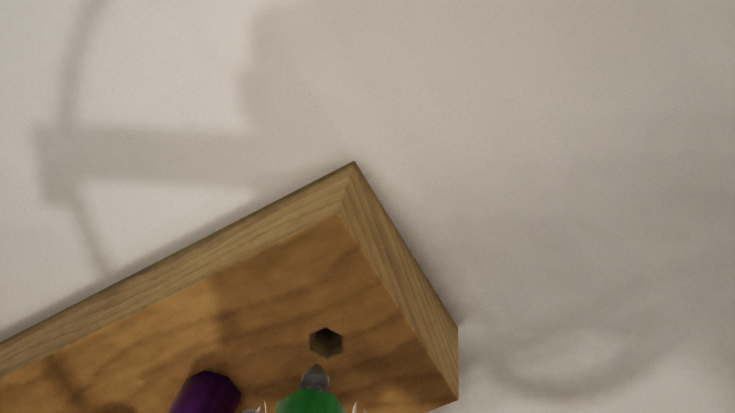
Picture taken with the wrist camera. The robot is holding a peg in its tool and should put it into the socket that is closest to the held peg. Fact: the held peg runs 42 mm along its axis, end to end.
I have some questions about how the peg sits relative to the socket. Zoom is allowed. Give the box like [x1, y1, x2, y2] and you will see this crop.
[220, 223, 410, 413]
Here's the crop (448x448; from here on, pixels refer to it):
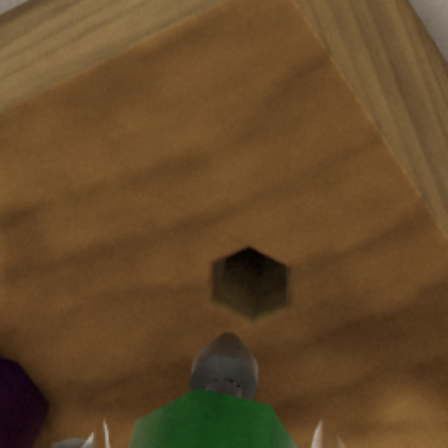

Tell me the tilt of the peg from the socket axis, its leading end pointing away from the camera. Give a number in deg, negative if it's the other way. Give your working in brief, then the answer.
Leading end at (228, 341)
10 mm back along its center line: (219, 416)
If it were straight, that would be at (204, 433)
The difference has a component of 18.2 px towards the camera
At about 11.79 px/mm, that's 18.2 / 11.79 = 1.5 mm
Its back end leans asin(1.5 / 10) = 9° that way, so its leading end points away from the camera
=> 9

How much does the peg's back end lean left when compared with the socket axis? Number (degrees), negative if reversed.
-4

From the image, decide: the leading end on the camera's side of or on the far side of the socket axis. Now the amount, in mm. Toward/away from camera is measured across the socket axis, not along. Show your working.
Leading end at (228, 341), socket at (249, 285)
Gap along the axis ≈ 11.0 mm
Pushed straight in, it lands at (251, 254)
Its miss has a component of 30.5 px towards the camera
Scale that way ≈ 10.62 px/mm
Offset = 30.5 / 10.62 = 2.9 mm
=> 2.9 mm to the camera's side
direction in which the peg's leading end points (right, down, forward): [0.00, -0.30, 0.95]
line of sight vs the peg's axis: 29°
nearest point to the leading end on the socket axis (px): (226, 374)
